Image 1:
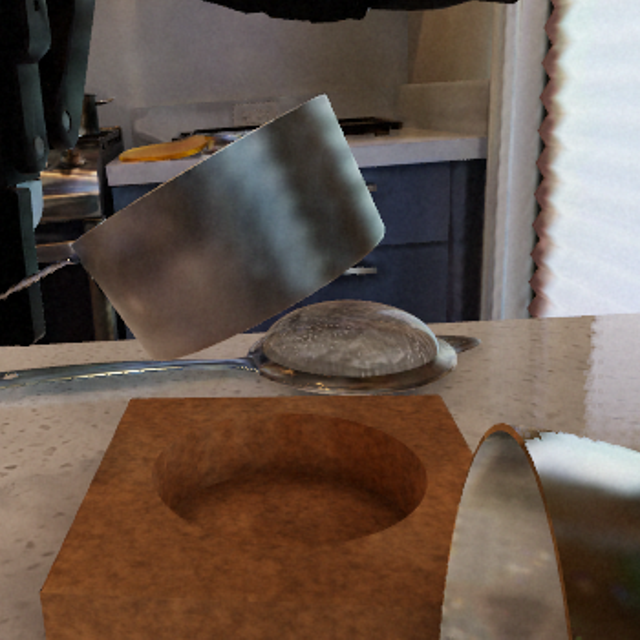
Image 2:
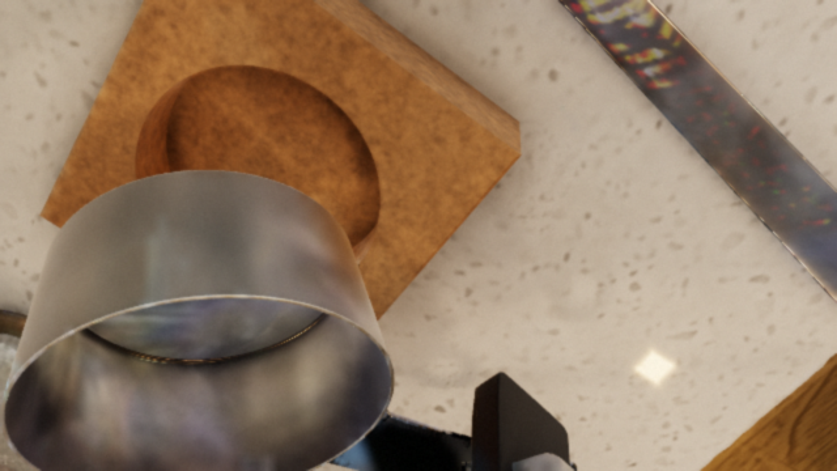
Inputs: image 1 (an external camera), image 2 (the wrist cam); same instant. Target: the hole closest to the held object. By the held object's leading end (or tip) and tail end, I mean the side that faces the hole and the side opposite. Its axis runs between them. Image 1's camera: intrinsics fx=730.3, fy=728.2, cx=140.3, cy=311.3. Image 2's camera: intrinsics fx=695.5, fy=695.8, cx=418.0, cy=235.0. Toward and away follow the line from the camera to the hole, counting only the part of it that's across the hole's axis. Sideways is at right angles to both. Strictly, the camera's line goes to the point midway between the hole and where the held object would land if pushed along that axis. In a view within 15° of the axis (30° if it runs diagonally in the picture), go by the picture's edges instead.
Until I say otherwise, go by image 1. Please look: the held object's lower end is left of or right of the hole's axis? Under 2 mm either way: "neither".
Left

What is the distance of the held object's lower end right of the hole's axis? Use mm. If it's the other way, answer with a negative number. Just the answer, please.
-2.5

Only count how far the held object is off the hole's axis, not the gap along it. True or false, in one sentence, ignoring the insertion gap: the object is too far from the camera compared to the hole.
False, it is not too far from the camera.

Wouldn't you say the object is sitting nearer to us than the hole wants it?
Yes

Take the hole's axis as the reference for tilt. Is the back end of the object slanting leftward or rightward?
It slants leftward.

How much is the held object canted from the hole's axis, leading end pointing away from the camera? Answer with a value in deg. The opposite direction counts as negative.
-5

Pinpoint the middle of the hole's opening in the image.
(284, 468)

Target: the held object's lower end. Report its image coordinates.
(264, 296)

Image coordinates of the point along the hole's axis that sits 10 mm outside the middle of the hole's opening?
(282, 425)

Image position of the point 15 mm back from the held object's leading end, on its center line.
(227, 229)

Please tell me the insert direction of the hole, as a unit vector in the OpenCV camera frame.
[0.09, 0.96, 0.27]

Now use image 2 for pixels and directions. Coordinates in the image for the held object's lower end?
(208, 277)

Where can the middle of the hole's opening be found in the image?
(257, 191)

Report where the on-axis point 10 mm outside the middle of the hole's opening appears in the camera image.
(243, 210)

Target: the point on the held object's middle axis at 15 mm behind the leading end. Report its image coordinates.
(210, 347)

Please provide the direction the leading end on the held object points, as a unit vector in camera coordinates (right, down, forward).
[-0.22, -0.71, 0.66]

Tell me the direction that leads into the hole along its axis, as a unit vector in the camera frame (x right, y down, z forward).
[0.11, -0.46, 0.88]

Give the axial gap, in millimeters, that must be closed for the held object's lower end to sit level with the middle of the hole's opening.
39.2 mm

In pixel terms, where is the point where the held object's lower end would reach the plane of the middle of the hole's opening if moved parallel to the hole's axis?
(273, 187)

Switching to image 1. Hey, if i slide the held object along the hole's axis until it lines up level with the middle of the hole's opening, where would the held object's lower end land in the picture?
(272, 475)
